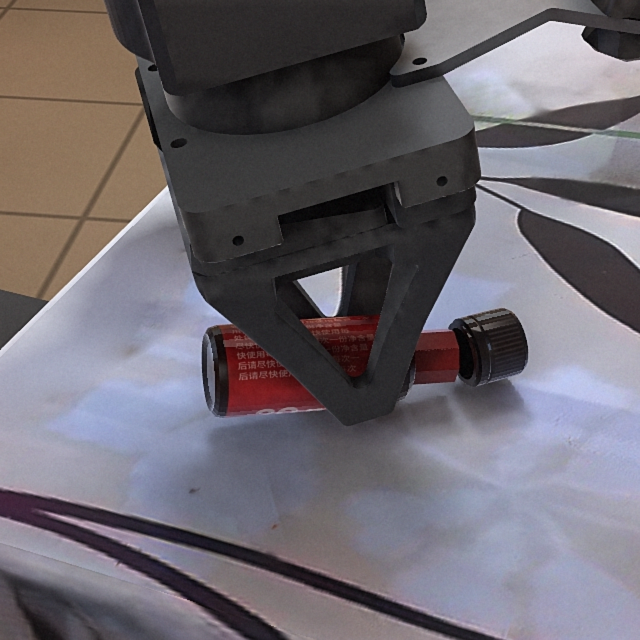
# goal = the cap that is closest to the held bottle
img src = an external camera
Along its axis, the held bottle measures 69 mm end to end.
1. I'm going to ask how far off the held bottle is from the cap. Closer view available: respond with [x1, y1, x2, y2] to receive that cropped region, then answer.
[290, 270, 490, 470]
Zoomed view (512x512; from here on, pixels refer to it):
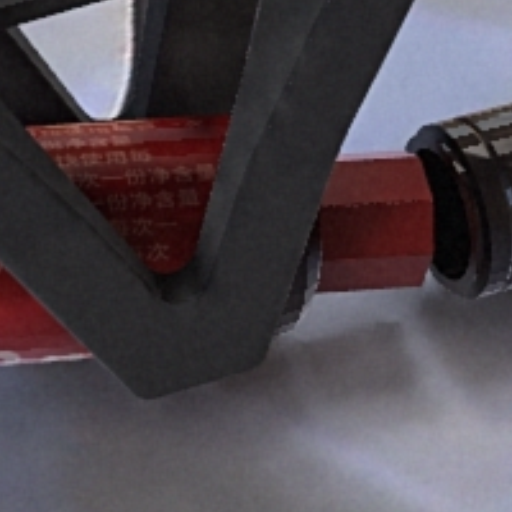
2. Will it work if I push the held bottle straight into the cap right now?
No. Swing the held bottle's tail end 10° down in the image and 3° towards the camera, pivoting on its leading end. Then guide it straight in.
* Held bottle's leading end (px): [411, 218]
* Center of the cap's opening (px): [439, 214]
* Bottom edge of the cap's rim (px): [457, 281]
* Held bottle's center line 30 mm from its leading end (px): [147, 236]
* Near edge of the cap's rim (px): [465, 207]
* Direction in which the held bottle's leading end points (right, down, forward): [0.97, -0.06, 0.24]
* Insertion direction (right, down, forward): [0.93, -0.23, 0.30]
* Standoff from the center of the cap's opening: 3 mm
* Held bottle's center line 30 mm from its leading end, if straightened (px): [160, 283]
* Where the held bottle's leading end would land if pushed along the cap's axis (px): [438, 211]
